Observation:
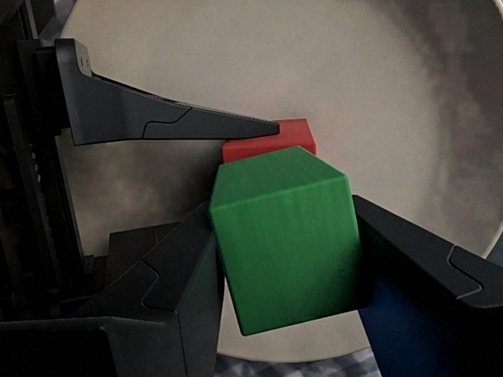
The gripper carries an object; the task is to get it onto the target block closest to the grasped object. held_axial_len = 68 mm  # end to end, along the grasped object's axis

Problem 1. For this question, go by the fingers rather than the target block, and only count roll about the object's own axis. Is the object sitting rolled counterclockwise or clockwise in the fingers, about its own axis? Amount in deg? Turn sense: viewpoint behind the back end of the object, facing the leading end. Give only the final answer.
counterclockwise, 11°
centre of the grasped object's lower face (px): x=268, y=195
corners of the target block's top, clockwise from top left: x=219, y=147, x=316, y=141, x=318, y=232, x=228, y=236
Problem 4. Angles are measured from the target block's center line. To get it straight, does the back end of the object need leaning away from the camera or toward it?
Away from the camera
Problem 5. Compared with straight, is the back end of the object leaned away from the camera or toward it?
Toward the camera
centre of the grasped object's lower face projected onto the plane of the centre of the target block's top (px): x=268, y=192
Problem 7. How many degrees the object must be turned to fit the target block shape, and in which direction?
10° clockwise
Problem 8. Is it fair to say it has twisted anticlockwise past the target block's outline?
Yes
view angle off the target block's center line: 17°
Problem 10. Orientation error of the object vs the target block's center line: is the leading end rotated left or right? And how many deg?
left, 6°
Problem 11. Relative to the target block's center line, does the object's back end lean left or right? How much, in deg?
right, 6°
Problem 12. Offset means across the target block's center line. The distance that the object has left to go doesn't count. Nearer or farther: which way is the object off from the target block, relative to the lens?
Farther
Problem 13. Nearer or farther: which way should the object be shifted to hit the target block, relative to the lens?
Nearer
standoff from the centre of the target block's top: 3.8 mm
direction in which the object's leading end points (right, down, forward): [-0.03, -0.25, 0.97]
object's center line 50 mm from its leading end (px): x=283, y=235
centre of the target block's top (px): x=270, y=191
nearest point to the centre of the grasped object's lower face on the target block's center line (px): x=270, y=194
